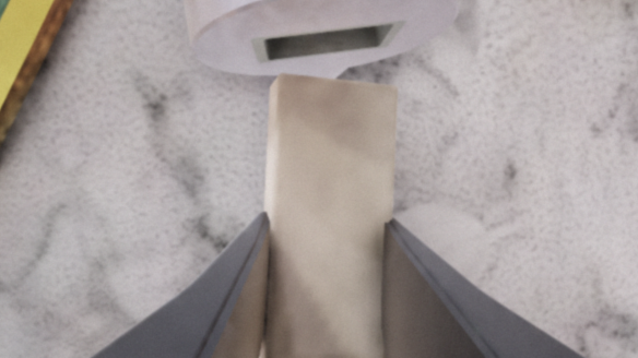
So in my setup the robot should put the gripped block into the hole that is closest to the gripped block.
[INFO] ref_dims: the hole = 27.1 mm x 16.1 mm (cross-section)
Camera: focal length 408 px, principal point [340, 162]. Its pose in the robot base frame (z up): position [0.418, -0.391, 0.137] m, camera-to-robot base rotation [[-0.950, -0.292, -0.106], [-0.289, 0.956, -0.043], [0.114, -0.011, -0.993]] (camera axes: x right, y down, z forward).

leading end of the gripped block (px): [332, 84]
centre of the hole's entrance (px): [326, 43]
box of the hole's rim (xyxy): [262, 23, 394, 60]
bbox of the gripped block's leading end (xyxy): [269, 71, 399, 95]
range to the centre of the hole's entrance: 9.5 cm
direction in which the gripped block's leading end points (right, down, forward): [0.05, -1.00, 0.01]
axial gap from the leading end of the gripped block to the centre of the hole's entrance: 9.7 mm
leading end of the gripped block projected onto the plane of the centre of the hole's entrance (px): [325, 40]
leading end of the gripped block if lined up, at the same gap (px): [333, 86]
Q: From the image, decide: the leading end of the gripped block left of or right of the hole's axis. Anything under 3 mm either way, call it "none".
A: none
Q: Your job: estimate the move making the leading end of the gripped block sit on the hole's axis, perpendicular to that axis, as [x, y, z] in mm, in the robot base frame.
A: [-0.4, -0.2, -2.0]
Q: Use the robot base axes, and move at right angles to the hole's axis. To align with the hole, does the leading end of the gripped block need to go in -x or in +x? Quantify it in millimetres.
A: 0.4 mm -x
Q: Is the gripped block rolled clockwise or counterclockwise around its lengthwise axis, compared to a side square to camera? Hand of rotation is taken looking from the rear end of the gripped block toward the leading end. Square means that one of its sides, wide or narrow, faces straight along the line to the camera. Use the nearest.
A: clockwise
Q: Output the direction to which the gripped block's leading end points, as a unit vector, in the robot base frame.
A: [0.25, -0.97, 0.01]
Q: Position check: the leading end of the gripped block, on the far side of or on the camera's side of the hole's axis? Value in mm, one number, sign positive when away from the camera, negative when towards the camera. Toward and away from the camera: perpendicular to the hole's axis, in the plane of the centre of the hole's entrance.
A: -2.0
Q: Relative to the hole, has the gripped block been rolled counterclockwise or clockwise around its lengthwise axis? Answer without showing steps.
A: clockwise
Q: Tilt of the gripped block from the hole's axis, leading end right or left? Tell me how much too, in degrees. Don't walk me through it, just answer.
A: 11° right
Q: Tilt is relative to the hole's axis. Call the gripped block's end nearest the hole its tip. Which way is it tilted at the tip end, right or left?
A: right
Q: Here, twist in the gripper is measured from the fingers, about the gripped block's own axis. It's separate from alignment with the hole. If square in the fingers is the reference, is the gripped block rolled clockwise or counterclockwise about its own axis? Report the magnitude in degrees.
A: 12° clockwise
